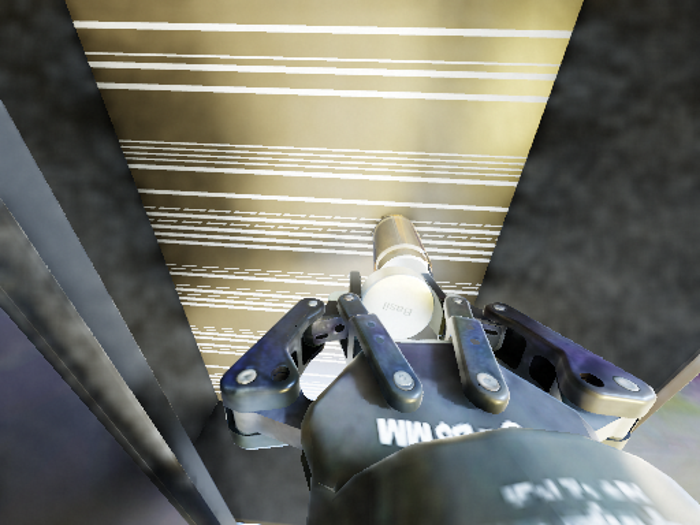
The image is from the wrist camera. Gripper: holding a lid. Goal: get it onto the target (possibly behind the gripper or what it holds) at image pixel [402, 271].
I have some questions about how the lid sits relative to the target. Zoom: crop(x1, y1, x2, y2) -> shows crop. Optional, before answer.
crop(340, 190, 480, 330)
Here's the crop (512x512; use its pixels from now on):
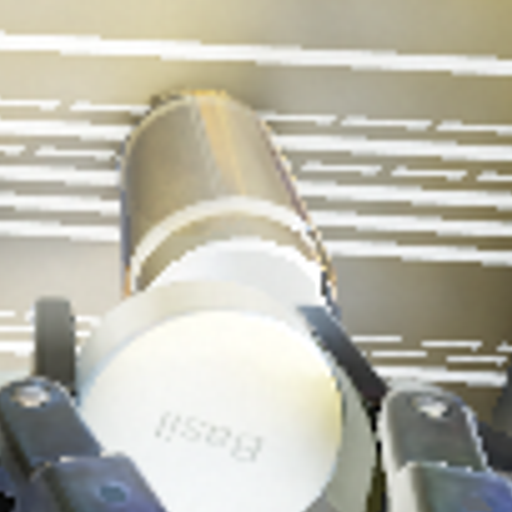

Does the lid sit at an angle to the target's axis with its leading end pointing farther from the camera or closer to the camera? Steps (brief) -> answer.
If it were straight, the lid would be seen about 37° from end-on
It's seen about 29° from end-on
Its tail end leans 37 - 29 = 8° closer to the camera, so its leading end points farther from the camera
So: Farther
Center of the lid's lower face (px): x=193, y=396
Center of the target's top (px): x=228, y=298
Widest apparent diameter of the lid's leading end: 256 px
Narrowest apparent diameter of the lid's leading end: 225 px
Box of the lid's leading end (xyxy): [67, 277, 321, 504]
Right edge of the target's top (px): x=334, y=278
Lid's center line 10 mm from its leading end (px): x=204, y=425
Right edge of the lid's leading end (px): x=320, y=368
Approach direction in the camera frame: [0.07, -0.48, 0.88]
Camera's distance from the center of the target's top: 18.5 cm
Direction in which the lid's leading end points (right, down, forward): [0.00, -0.33, 0.95]
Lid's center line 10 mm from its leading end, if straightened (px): x=199, y=433
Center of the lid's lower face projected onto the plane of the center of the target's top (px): x=178, y=295
